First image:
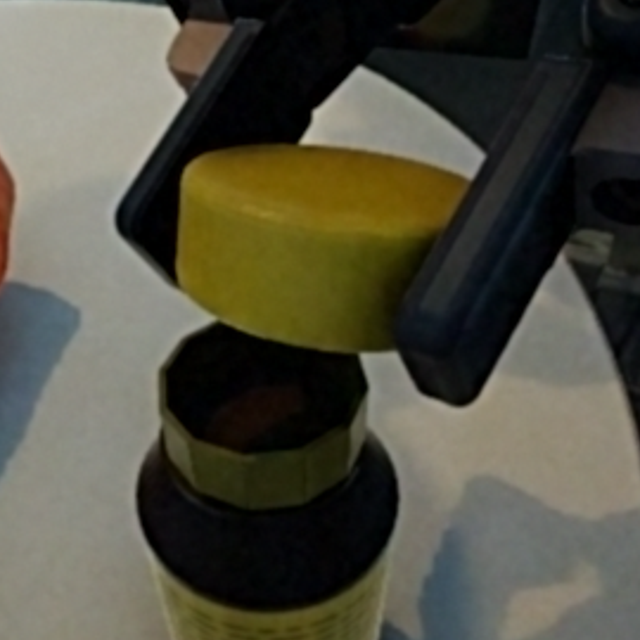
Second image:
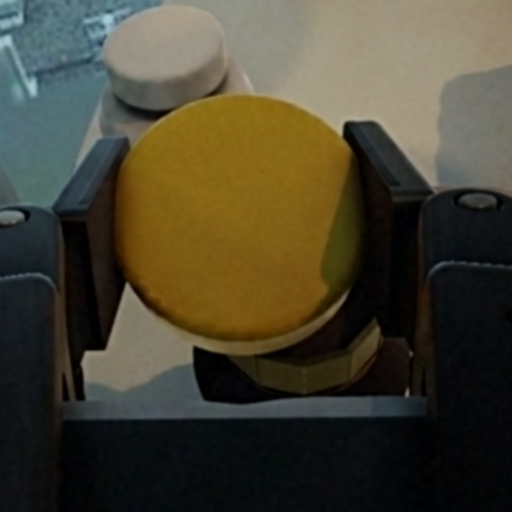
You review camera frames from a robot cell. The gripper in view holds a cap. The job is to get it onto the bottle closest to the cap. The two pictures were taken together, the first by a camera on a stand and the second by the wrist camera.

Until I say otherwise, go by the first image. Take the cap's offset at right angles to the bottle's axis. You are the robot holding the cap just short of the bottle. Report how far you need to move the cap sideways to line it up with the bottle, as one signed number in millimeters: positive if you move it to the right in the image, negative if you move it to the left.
-9.7 mm

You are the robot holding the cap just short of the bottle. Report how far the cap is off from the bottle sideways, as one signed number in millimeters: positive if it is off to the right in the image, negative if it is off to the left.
+9.7 mm

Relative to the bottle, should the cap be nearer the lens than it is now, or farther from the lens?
Farther

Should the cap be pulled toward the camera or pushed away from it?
pushed

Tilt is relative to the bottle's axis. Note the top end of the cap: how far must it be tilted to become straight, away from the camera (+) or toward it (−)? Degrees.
-16°

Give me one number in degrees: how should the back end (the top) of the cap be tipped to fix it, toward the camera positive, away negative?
+16°

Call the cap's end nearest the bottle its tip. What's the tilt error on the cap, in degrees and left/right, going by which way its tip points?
8° left

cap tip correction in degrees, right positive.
8

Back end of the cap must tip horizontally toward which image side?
Left
